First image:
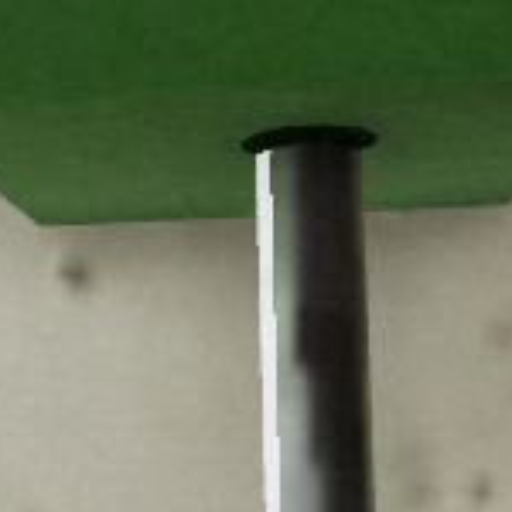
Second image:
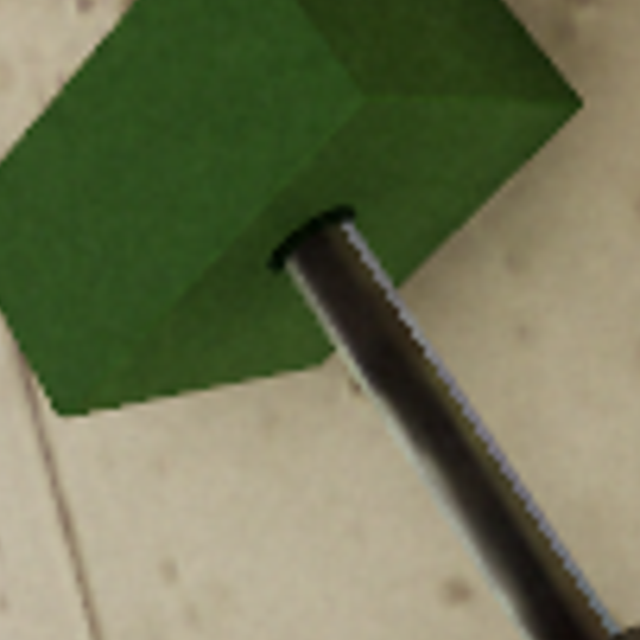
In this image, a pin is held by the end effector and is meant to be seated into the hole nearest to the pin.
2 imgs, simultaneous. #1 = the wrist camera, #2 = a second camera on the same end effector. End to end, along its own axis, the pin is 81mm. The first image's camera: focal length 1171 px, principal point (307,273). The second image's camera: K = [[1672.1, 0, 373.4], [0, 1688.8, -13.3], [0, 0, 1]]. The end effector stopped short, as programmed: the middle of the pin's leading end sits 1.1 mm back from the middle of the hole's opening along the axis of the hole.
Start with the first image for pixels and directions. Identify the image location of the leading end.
(309,156)
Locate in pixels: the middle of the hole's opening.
(309,142)
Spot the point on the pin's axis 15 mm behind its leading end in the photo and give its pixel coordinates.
(314,332)
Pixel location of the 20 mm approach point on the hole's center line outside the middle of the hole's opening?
(320,378)
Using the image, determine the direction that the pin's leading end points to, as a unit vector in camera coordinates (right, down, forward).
[-0.03, -0.99, 0.13]
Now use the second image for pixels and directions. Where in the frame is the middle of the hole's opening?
(311,239)
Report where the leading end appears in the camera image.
(319,247)
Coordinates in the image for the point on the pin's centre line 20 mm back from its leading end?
(416,396)
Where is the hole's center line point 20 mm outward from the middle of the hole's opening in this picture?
(410,386)
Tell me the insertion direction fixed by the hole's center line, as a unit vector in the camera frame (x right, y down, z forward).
[-0.55, -0.72, 0.42]
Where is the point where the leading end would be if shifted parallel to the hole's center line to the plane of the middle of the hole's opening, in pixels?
(314,239)
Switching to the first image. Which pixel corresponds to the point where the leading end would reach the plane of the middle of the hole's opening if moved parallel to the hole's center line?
(308,144)
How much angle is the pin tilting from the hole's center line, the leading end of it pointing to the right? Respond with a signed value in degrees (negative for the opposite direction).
1
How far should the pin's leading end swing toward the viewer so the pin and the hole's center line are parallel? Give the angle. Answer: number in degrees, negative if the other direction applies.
0
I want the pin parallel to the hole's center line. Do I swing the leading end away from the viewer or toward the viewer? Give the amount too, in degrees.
0 degrees
